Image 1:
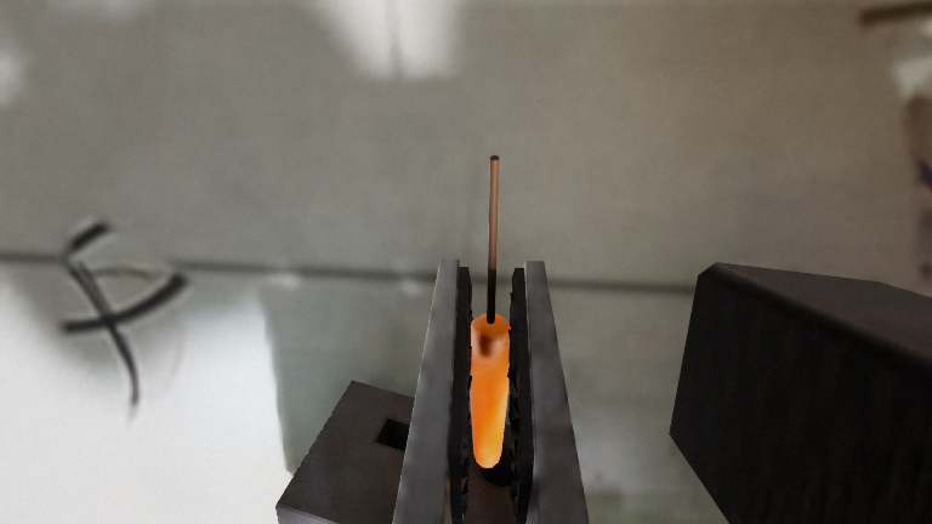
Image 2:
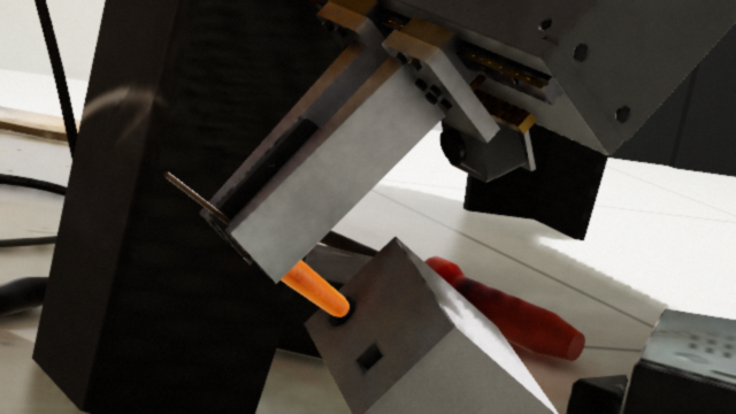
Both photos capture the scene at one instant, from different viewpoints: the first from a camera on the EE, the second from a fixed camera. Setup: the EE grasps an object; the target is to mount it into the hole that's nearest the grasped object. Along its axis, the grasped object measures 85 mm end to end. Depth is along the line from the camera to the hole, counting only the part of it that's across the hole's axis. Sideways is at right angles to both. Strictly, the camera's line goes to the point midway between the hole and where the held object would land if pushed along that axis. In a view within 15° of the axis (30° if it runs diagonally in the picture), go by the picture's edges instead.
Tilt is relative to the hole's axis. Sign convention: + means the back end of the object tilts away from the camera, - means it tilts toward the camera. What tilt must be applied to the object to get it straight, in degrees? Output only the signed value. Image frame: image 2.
+4
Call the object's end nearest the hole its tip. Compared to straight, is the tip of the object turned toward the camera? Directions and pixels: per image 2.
No
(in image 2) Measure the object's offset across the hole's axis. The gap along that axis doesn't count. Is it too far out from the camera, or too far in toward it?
Too far in toward the camera, 4.0 mm.
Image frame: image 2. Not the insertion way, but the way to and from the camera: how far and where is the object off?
4.0 mm too close to the camera
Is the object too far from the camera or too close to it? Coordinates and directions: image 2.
Too close to the camera, by 4.0 mm.
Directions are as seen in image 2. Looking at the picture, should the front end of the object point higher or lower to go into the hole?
lower
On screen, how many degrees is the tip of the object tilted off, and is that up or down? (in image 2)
2°, up
